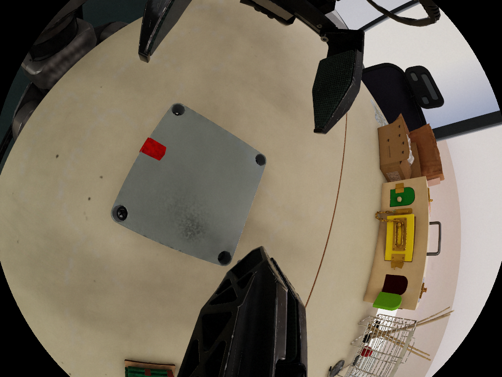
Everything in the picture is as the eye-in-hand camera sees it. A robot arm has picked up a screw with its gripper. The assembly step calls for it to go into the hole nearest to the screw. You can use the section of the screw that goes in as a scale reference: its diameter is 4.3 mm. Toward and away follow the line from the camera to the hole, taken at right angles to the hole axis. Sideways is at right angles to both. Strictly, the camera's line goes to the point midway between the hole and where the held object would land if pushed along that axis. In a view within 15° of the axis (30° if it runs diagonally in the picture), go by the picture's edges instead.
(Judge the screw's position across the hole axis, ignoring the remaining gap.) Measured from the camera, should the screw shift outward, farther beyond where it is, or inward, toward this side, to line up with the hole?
Inward
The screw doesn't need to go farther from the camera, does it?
No, it doesn't.
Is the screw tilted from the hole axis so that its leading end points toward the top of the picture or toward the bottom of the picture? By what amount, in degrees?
Hard to tell from this view: somewhere between 48° up and 25° down. A closer look or another angle would help.
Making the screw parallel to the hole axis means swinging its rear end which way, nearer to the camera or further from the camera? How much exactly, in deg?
Hard to tell from this view: somewhere between 25° nearer and 48° further. I'd look again from closer, or from another side.
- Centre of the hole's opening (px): (224, 257)
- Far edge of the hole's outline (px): (230, 260)
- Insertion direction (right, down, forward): [-0.51, 0.13, 0.85]
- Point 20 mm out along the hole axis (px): (240, 266)
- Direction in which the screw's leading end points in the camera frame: [-0.56, 0.18, 0.81]
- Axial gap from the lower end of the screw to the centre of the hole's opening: 9.2 mm
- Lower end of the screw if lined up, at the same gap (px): (231, 261)
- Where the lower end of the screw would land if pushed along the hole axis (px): (232, 259)
